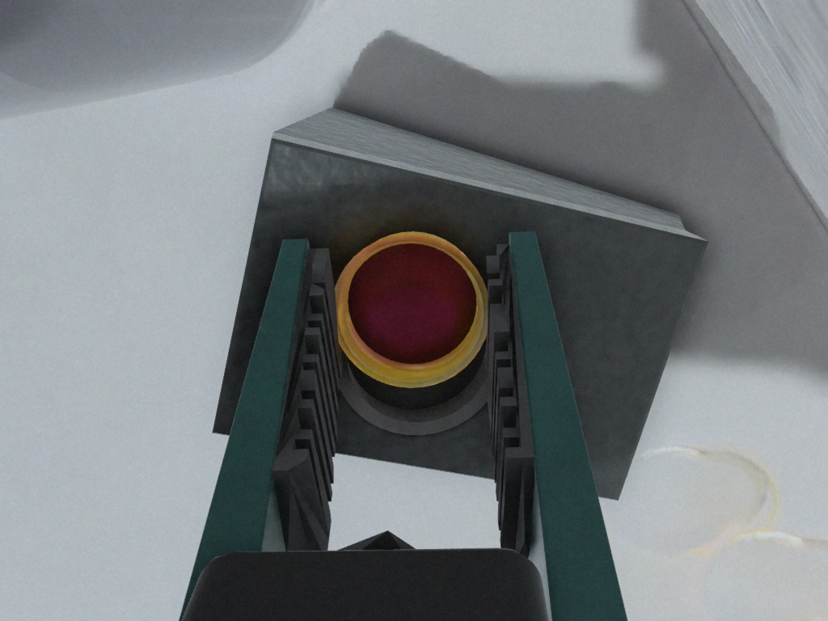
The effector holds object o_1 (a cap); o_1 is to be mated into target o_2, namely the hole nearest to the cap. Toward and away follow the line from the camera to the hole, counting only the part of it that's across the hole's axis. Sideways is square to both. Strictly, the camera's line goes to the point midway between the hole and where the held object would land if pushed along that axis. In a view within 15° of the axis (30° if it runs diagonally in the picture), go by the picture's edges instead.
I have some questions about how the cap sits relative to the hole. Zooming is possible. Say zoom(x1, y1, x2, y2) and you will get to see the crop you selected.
zoom(130, 40, 640, 550)
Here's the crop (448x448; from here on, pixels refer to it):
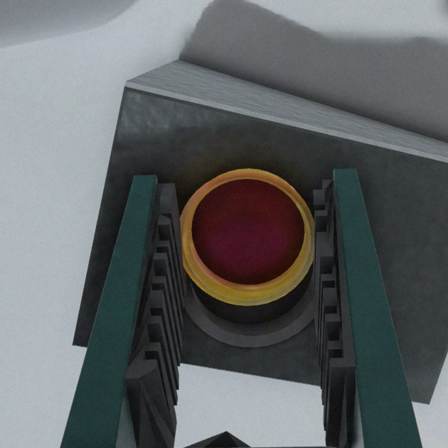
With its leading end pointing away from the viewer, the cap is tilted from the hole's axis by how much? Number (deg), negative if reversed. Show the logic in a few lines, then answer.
Leading end at (248, 227)
10 mm back along its center line: (246, 240)
If it were straight, that would be at (255, 242)
The difference has a component of 5.2 px toward the viewer
At about 4.9 px/mm, that's 5.2 / 4.9 = 1.1 mm
Its back end leans asin(1.1 / 10) = 6° that way, so its leading end points away from the viewer
So: 6
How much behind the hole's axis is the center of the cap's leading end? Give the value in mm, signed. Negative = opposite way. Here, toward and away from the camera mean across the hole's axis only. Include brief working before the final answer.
Leading end at (248, 227), hole at (255, 276)
Gap along the axis ≈ 4.0 mm
Pushed straight in, it lands at (246, 222)
Its miss has a component of 54.0 px toward the viewer
Scale that way ≈ 4.41 px/mm
Offset = 54.0 / 4.41 = 12.2 mm
So: -12.2
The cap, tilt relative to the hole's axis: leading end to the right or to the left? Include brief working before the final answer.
Leading end at (248, 227)
10 mm back along its center line: (246, 240)
If it were straight, that would be at (255, 242)
The difference has a component of 7.2 px to the left
At about 5.2 px/mm, that's 7.2 / 5.2 = 1.4 mm
Its back end leans asin(1.4 / 10) = 8° that way, so its leading end points to the right
So: Right
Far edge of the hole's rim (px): (278, 330)
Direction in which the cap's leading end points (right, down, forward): [0.04, -0.25, 0.97]
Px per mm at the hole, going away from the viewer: 4.3
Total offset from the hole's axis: 12.5 mm
